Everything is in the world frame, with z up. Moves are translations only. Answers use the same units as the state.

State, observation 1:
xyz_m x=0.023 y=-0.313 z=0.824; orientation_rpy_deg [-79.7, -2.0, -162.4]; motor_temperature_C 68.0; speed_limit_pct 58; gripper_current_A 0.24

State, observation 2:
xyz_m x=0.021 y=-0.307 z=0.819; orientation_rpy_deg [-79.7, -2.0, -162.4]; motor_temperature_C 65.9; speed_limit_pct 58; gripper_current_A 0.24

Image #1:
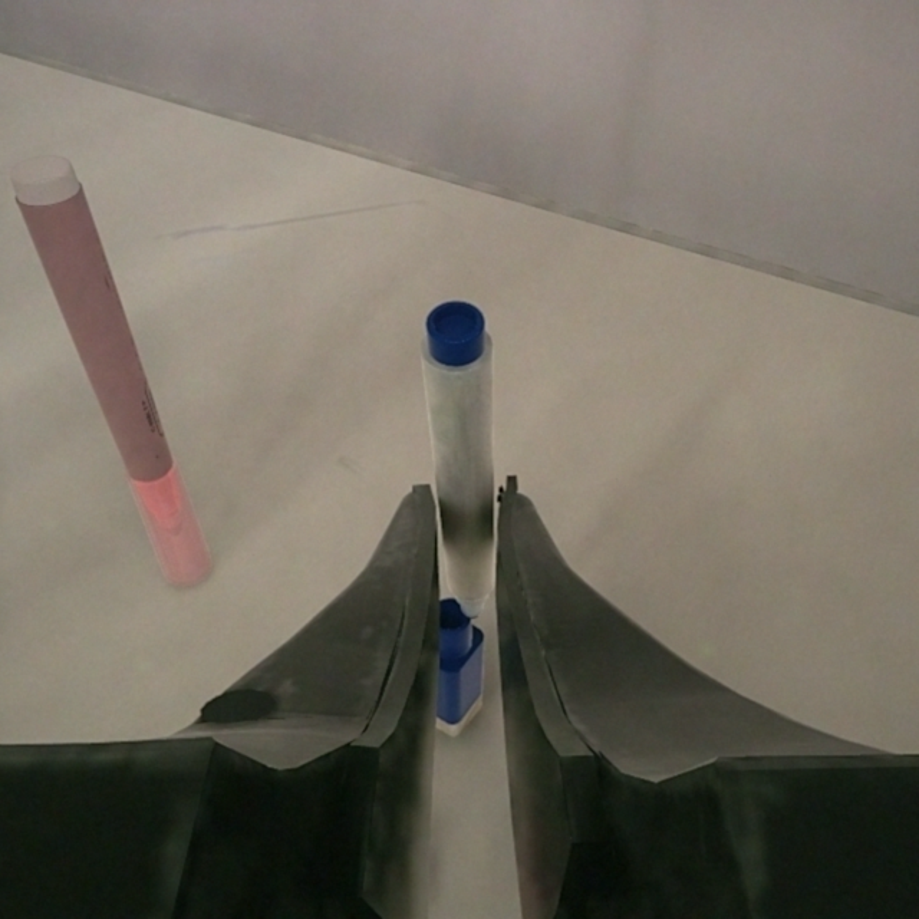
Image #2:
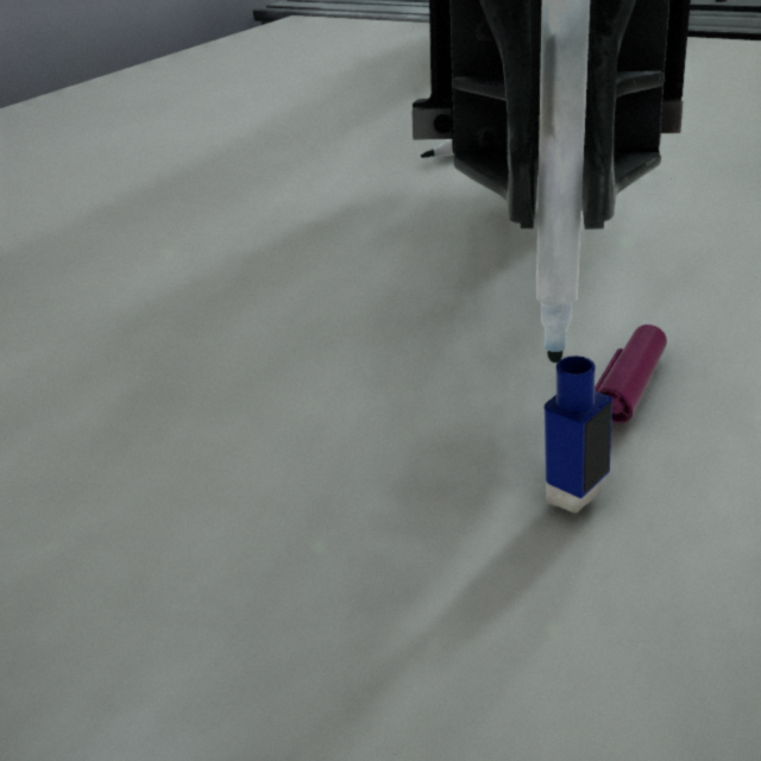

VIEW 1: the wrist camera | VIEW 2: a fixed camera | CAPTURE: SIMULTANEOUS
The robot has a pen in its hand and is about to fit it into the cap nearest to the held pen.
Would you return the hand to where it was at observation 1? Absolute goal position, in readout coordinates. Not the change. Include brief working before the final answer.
Now at x=0.021 y=-0.307 z=0.819
Move by x=0.002 y=-0.006 z=0.005
x: 0.021 + 0.002 = 0.023
y: -0.307 - 0.006 = -0.313
z: 0.819 + 0.005 = 0.824
=> x=0.023 y=-0.313 z=0.824
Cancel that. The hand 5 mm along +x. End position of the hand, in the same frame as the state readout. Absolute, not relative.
x=0.026 y=-0.307 z=0.819
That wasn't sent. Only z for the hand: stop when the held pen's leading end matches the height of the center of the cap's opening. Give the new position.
x=0.021 y=-0.307 z=0.818
